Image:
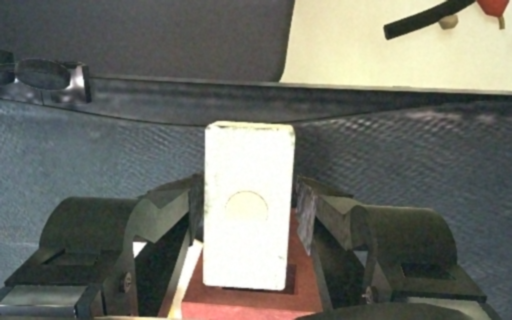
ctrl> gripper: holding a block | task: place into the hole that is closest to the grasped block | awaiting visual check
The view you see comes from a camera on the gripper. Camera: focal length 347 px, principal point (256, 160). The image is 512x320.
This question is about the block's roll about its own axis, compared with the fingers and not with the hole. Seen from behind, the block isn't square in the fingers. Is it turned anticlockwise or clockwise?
clockwise
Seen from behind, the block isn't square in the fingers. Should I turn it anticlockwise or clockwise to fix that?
anticlockwise
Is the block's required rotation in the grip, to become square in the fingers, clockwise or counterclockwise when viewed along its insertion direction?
Counterclockwise
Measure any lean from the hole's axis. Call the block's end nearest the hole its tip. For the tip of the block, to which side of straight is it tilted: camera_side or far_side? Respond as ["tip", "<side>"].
["tip", "camera_side"]
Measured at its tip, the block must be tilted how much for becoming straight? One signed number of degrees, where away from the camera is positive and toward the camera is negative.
+8°
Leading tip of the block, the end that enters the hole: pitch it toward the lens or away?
Away
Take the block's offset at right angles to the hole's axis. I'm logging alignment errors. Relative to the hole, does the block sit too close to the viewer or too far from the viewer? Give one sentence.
It sits too close to the viewer.
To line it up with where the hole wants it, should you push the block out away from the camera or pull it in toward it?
Push out
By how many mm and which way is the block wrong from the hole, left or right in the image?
5.7 mm left
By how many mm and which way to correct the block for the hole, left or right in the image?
5.7 mm right
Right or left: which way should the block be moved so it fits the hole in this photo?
right
